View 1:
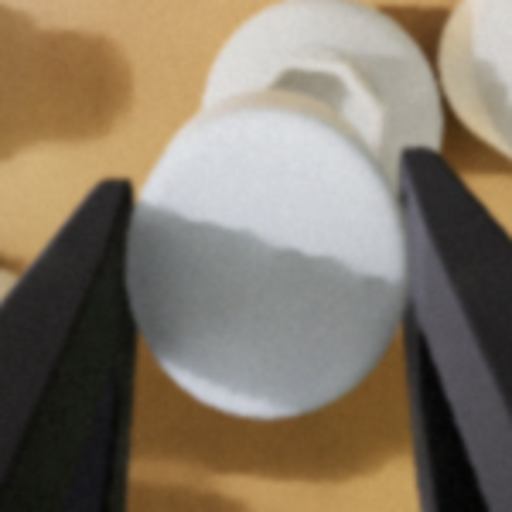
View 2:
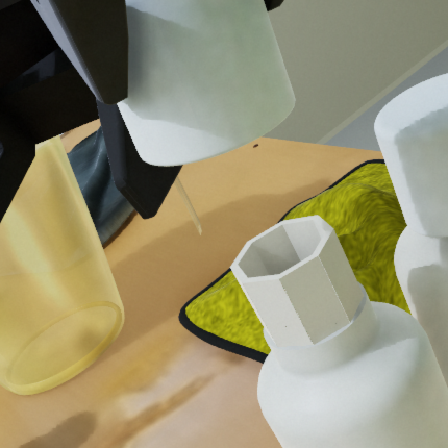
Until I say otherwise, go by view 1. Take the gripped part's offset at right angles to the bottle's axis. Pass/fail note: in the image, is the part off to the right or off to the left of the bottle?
Off to the left
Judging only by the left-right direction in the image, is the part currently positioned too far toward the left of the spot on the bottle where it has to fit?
Yes
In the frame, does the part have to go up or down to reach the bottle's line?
It has to go up in the frame.
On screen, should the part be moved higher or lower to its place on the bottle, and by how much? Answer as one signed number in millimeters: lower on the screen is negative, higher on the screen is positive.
+5.5 mm
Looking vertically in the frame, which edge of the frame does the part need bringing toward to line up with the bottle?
The top edge
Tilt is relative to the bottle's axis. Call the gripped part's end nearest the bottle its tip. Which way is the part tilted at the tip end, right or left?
Left
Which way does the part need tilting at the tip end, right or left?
Right
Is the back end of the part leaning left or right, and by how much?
Right, 5.8°
